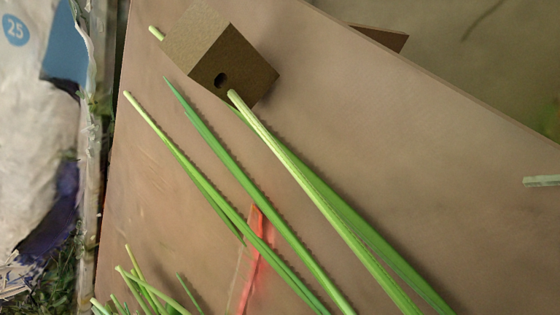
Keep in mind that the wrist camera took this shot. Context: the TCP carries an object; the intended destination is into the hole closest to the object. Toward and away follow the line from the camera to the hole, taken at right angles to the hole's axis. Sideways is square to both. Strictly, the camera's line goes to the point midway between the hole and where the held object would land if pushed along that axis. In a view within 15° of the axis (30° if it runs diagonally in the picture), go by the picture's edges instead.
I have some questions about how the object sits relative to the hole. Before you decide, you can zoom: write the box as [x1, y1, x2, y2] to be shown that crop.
[200, 50, 300, 150]
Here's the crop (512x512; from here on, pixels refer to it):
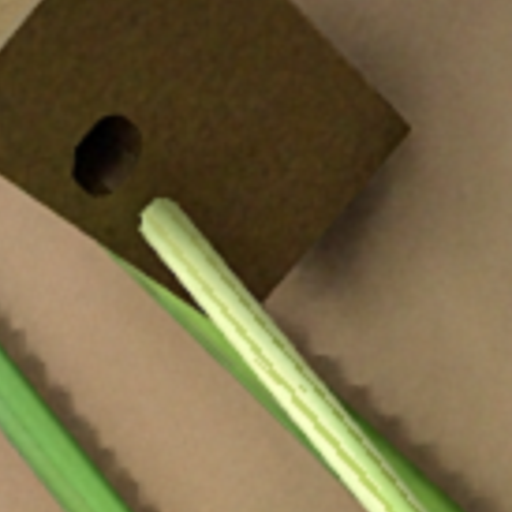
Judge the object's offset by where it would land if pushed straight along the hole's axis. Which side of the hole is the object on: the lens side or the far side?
the far side
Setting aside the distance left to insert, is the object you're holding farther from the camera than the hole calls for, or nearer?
Farther
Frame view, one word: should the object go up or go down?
up
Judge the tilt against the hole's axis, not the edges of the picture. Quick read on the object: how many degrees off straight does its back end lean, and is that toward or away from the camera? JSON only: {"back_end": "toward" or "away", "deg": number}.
{"back_end": "toward", "deg": 10.7}
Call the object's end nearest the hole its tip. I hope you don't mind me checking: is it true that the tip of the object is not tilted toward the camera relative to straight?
Yes
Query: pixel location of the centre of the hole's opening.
(107, 156)
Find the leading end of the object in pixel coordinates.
(156, 215)
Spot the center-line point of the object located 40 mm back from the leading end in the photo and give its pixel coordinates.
(347, 449)
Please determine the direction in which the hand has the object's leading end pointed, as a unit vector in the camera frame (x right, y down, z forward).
[-0.49, -0.60, 0.63]
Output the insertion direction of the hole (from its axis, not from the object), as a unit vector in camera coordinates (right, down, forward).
[-0.62, -0.62, 0.48]
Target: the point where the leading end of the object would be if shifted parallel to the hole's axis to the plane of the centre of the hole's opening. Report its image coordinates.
(150, 209)
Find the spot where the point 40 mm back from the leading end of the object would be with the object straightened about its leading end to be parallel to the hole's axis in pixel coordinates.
(410, 461)
